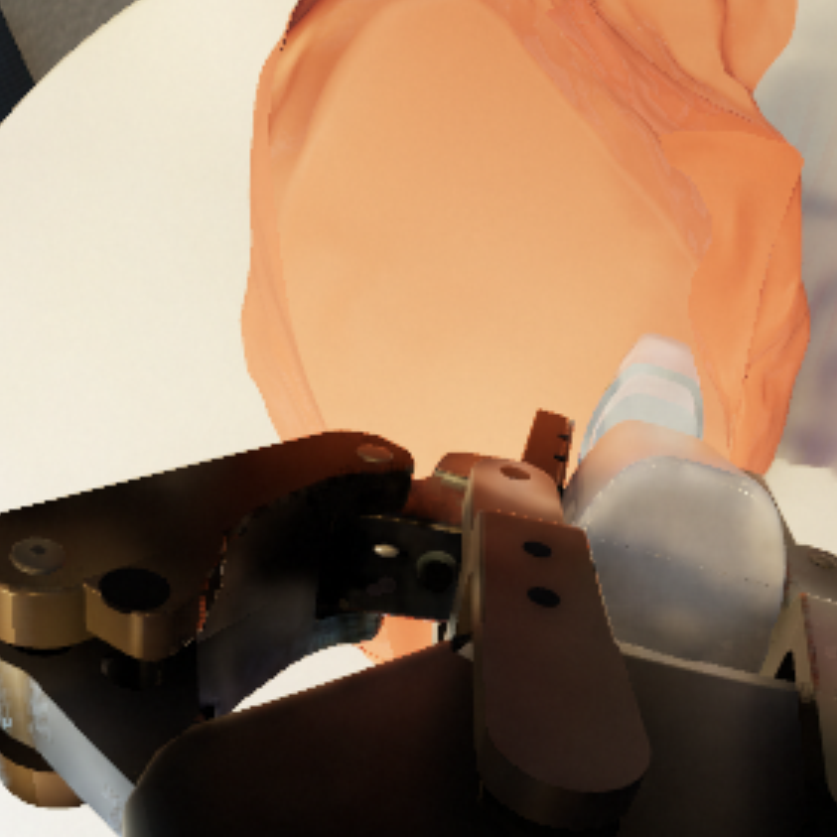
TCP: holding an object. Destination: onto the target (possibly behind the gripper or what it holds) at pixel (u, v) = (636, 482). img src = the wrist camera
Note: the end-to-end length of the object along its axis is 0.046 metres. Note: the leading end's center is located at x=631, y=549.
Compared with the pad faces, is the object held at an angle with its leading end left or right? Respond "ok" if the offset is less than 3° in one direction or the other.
ok
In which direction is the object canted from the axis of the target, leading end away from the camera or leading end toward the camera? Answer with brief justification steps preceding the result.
Leading end at x=631, y=549
30 mm back along its center line: x=646, y=603
If it were straight, that would be at x=621, y=626
The difference has a component of 24.9 px toward the camera
At about 6.3 px/mm, that's 24.9 / 6.3 = 4.0 mm
Its back end leans asin(4.0 / 30) = 8° that way, so its leading end points away from the camera
Answer: away
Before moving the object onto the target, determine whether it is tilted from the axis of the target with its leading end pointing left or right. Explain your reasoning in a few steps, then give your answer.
Leading end at x=631, y=549
30 mm back along its center line: x=646, y=603
If it were straight, that would be at x=621, y=626
The difference has a component of 21.4 px right
At about 7.1 px/mm, that's 21.4 / 7.1 = 3.0 mm
Its back end leans asin(3.0 / 30) = 6° that way, so its leading end points left
Answer: left
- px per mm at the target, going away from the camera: 4.3
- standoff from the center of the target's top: 40.2 mm
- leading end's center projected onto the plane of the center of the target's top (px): x=639, y=483
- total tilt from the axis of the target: 10°
